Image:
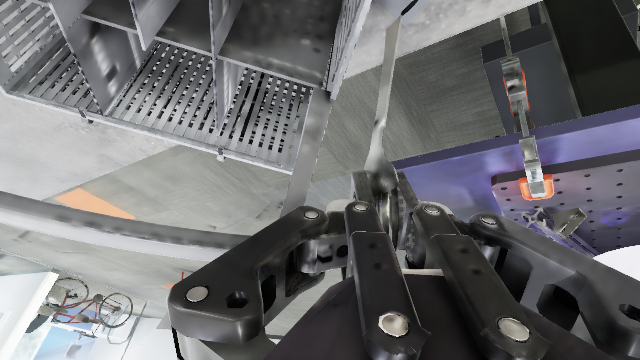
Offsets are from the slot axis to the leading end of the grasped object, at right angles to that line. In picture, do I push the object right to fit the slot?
Yes
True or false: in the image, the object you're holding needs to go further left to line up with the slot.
False
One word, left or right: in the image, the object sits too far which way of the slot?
left
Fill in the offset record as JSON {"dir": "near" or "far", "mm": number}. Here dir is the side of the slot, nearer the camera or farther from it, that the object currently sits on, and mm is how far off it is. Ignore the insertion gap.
{"dir": "far", "mm": 1.3}
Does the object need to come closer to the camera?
Yes.
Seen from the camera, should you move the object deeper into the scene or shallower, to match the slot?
Shallower
